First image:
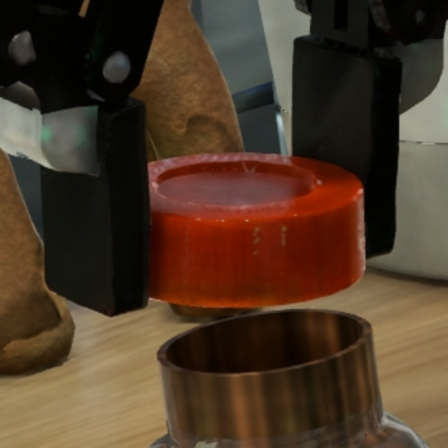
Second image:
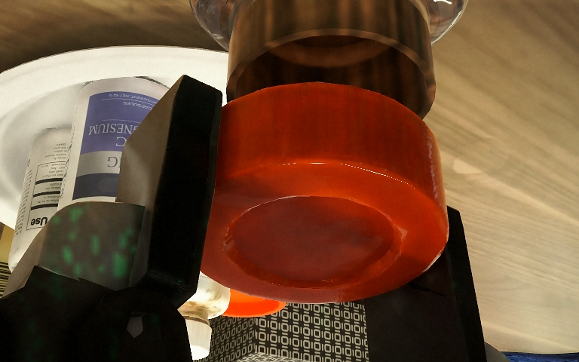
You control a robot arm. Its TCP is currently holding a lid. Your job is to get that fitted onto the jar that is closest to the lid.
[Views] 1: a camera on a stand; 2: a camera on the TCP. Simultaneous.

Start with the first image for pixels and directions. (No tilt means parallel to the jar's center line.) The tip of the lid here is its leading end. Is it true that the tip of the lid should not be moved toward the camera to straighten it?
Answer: No
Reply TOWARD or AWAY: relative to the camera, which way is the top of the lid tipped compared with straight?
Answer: TOWARD
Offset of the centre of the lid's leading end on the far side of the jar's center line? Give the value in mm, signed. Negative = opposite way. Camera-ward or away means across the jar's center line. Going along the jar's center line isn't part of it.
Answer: 4
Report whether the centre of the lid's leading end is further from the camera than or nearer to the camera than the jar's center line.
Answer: further
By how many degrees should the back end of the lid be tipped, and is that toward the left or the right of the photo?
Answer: 7°, toward the left.
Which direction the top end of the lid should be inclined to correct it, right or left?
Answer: It should be inclined to the left.
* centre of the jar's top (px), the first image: [264, 341]
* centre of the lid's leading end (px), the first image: [236, 269]
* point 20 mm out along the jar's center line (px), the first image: [248, 229]
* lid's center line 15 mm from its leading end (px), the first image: [235, 185]
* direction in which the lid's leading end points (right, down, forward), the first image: [0.02, 0.97, 0.25]
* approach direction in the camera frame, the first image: [0.14, 0.97, 0.21]
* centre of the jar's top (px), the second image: [330, 100]
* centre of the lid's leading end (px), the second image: [312, 170]
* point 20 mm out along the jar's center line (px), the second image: [332, 199]
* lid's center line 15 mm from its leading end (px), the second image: [312, 244]
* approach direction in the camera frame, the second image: [0.01, -0.87, 0.49]
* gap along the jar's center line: 12 mm
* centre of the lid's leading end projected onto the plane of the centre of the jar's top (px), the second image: [312, 113]
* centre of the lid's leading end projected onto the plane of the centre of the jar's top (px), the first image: [245, 336]
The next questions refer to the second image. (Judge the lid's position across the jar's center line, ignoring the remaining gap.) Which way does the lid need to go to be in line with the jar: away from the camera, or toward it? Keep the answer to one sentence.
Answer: It needs to go toward the camera.
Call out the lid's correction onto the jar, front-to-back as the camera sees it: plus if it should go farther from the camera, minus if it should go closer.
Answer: -4 mm
